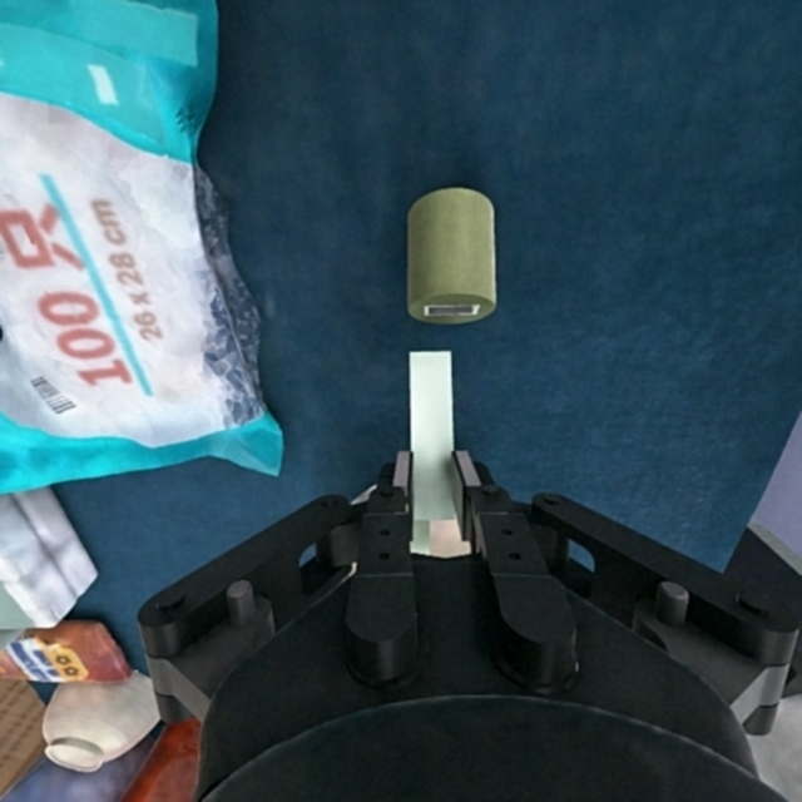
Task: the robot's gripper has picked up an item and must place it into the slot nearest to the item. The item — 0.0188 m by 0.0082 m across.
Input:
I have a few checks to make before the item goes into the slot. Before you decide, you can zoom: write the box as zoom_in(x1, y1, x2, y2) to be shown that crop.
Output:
zoom_in(350, 230, 620, 500)
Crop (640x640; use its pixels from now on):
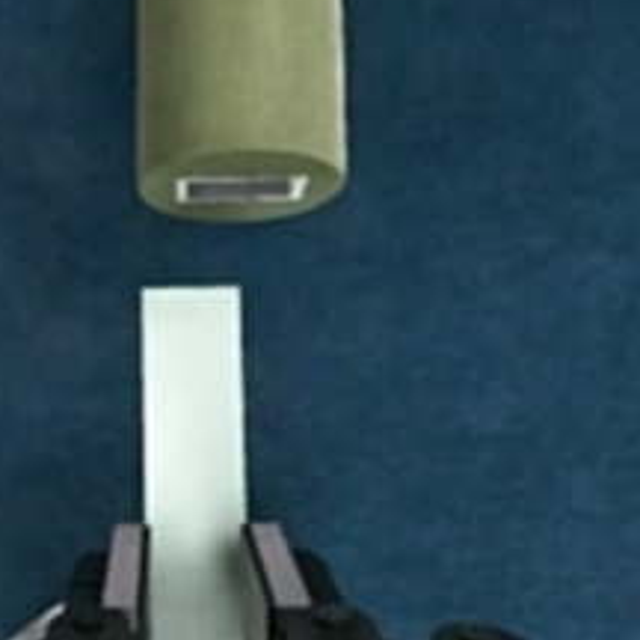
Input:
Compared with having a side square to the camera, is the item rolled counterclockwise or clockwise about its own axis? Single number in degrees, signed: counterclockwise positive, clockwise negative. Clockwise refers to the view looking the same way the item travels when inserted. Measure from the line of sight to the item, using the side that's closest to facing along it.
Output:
-4
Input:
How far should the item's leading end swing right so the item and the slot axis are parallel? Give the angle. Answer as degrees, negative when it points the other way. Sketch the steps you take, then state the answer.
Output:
Leading end at (189, 293)
50 mm back along its center line: (195, 545)
If it were straight, that would be at (191, 544)
The difference has a component of 3.9 px right
At about 5.14 px/mm, that's 3.9 / 5.14 = 0.8 mm
Its tail end leans asin(0.8 / 50) = 1° that way, so its leading end points left
So: 1
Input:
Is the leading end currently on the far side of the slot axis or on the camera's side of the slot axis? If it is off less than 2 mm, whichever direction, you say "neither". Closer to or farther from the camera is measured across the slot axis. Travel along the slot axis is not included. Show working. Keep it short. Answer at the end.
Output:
Leading end at (189, 293), slot at (240, 189)
Gap along the axis ≈ 17.9 mm
Pushed straight in, it lands at (189, 206)
Its miss has a component of 15.0 px away from the camera
Scale that way ≈ 1.75 px/mm
Offset = 15.0 / 1.75 = 8.6 mm
So: far side
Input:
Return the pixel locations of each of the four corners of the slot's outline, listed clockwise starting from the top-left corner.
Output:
(187, 181), (297, 178), (290, 197), (186, 199)
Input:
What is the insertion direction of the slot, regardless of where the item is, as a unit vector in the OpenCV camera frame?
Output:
[0.00, -0.99, 0.11]
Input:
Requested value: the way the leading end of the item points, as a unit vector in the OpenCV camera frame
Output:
[-0.01, -0.99, 0.11]
